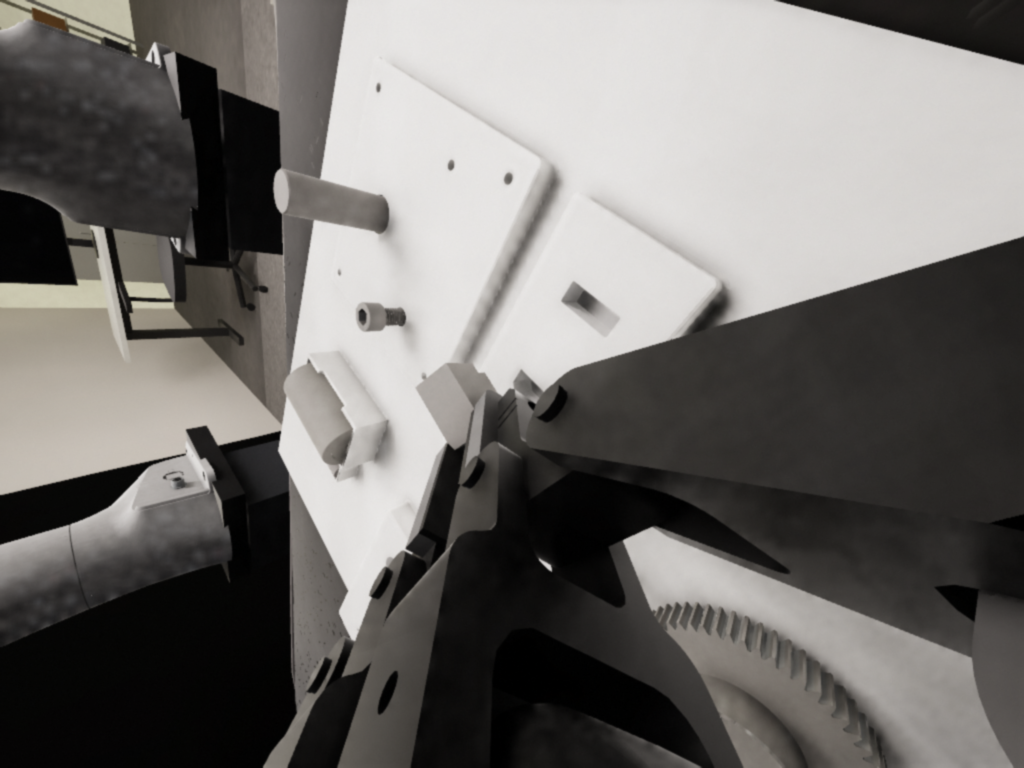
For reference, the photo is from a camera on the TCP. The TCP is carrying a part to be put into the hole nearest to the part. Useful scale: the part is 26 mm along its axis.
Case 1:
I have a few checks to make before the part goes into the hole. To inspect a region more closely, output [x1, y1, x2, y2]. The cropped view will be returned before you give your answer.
[330, 280, 590, 540]
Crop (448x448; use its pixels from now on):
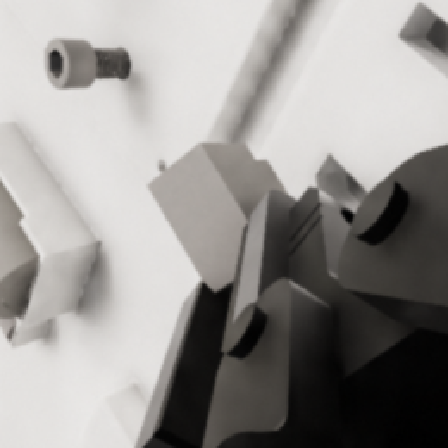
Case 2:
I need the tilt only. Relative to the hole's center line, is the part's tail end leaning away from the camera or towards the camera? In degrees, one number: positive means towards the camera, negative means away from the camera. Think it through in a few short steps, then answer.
Leading end at (272, 204)
20 mm back along its center line: (223, 215)
If it were straight, that would be at (193, 226)
The difference has a component of 25.9 px towards the camera
At about 3.76 px/mm, that's 25.9 / 3.76 = 6.9 mm
Its tail end leans asin(6.9 / 20) = 20° that way, so its leading end points away from the camera
Final answer: 20
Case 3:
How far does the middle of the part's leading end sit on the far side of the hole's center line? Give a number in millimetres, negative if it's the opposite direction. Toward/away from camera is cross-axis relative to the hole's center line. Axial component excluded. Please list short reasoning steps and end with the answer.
Leading end at (272, 204), hole at (346, 200)
Gap along the axis ≈ 14.5 mm
Pushed straight in, it lands at (318, 192)
Its miss has a component of 24.2 px away from the camera
Scale that way ≈ 3.64 px/mm
Offset = 24.2 / 3.64 = 6.6 mm
Final answer: 6.6
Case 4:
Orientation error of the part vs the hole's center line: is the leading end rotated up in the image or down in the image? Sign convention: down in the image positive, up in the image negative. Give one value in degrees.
1
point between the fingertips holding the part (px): (279, 295)
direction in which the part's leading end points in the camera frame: [0.35, -0.05, 0.94]
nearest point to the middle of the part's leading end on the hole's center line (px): (301, 214)
